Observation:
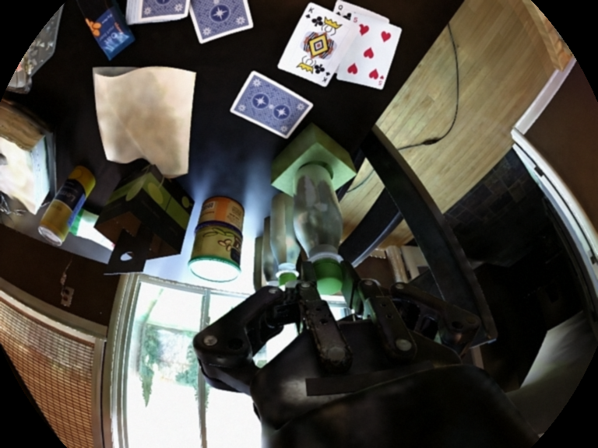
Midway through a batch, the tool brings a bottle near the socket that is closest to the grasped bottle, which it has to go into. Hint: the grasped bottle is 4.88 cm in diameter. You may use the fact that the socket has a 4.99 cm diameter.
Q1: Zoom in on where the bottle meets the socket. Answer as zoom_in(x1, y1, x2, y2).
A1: zoom_in(190, 90, 390, 290)
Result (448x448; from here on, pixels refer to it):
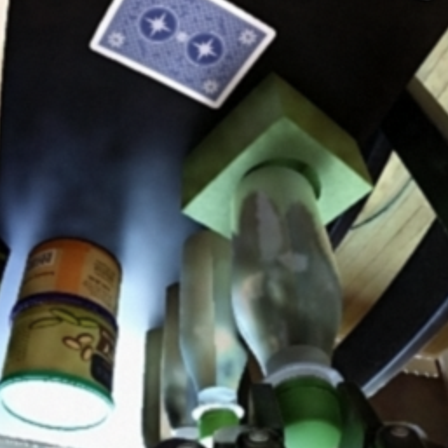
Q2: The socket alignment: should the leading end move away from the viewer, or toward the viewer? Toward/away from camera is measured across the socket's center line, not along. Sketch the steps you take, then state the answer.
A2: Leading end at (273, 204), socket at (279, 191)
Gap along the axis ≈ 7.5 mm
Pushed straight in, it lands at (272, 196)
Its miss has a component of 3.1 px away from the viewer
Scale that way ≈ 1.28 px/mm
Offset = 3.1 / 1.28 = 2.4 mm
Answer: toward
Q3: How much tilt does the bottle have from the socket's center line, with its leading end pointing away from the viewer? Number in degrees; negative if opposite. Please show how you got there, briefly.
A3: If it were straight, the bottle would be seen about 42° from end-on
It's seen about 28° from end-on
Its rear end leans 42 - 28 = 14° toward the viewer, so its leading end points away from the viewer
Answer: +14
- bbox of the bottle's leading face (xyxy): [231, 166, 315, 240]
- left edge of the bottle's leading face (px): (232, 211)
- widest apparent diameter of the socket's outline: 85 px
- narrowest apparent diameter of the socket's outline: 64 px
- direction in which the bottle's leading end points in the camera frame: [-0.02, -0.62, 0.78]
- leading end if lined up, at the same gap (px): (281, 200)
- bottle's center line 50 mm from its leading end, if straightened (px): (284, 269)
